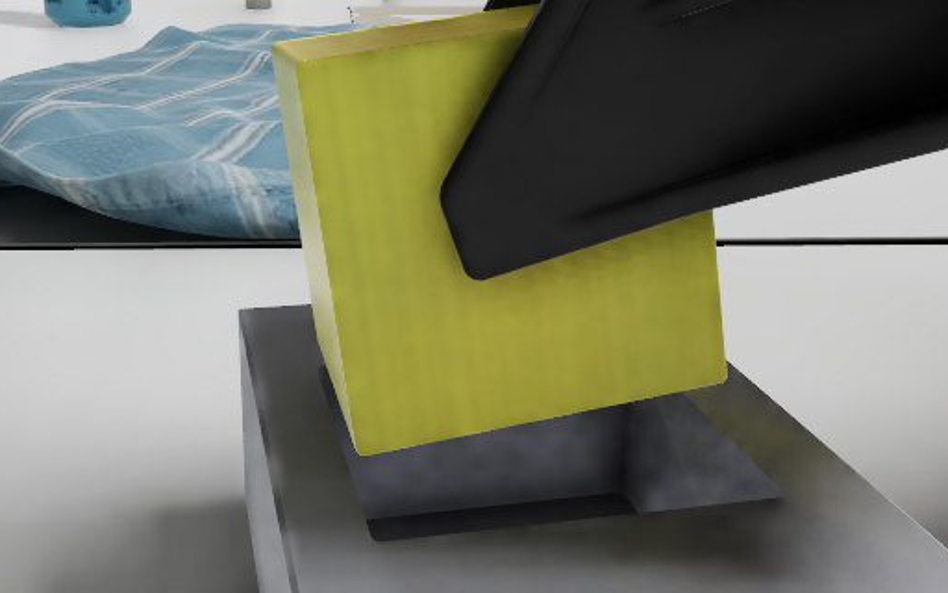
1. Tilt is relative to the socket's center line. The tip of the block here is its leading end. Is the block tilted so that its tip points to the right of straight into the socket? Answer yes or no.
yes

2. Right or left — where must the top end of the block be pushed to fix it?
It must be pushed to the right.

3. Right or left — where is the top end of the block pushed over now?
It is pushed over to the left.

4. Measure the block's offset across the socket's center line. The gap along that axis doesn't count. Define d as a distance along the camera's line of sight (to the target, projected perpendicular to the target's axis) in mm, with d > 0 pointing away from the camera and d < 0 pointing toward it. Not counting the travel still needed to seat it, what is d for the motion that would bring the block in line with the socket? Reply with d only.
-2.0

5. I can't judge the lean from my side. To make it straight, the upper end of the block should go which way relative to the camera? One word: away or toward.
toward

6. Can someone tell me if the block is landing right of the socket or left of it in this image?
It's landing left of it.
